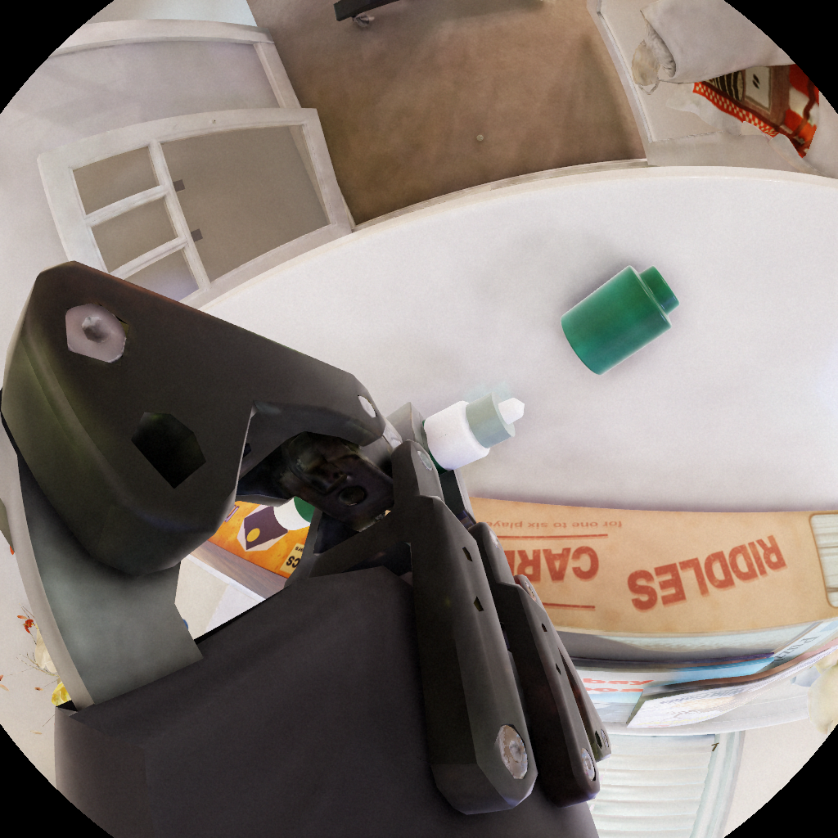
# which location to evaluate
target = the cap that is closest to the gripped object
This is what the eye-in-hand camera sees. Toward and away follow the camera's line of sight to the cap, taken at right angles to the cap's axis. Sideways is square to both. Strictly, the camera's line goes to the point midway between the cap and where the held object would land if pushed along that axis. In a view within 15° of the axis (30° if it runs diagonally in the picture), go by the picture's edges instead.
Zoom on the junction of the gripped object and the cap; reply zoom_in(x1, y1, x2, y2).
zoom_in(370, 280, 640, 550)
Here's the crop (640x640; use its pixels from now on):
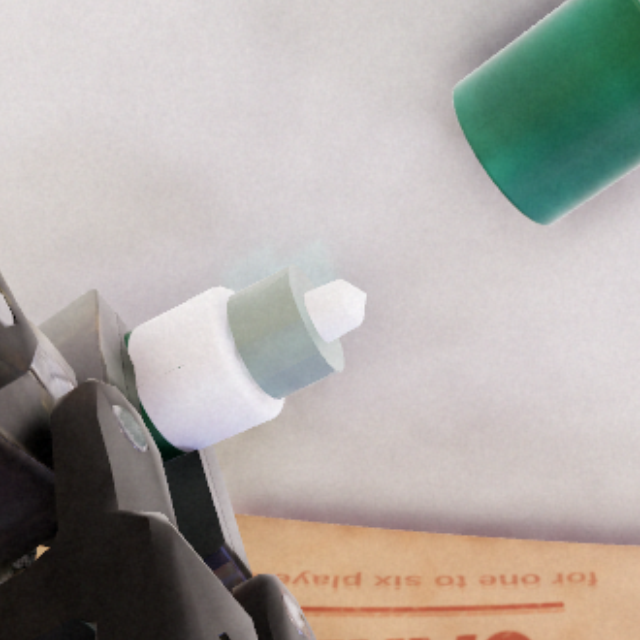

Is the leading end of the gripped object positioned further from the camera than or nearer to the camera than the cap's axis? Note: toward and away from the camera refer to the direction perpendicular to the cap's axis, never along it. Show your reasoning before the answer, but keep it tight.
Leading end at (366, 294), cap at (503, 154)
Gap along the axis ≈ 22.9 mm
Pushed straight in, it lands at (518, 194)
Its miss has a component of 9.6 px nearer to the camera
Scale that way ≈ 2.65 px/mm
Offset = 9.6 / 2.65 = 3.6 mm
Answer: nearer

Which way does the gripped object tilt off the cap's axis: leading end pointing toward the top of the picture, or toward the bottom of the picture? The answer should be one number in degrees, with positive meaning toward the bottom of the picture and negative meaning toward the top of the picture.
7

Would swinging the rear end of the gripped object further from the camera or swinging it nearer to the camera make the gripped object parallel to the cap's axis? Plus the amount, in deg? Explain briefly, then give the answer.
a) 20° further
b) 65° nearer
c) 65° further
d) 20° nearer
Leading end at (366, 294)
30 mm back along its center line: (160, 391)
If it were straight, that would be at (209, 392)
The difference has a component of 51.4 px nearer to the camera
At about 5.06 px/mm, that's 51.4 / 5.06 = 10.2 mm
Its rear end leans asin(10.2 / 30) = 20° that way, so its leading end points further from the camera
Answer: a
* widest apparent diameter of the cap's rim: 155 px
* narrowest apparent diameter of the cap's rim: 44 px
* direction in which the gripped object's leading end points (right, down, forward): [0.80, -0.41, -0.44]
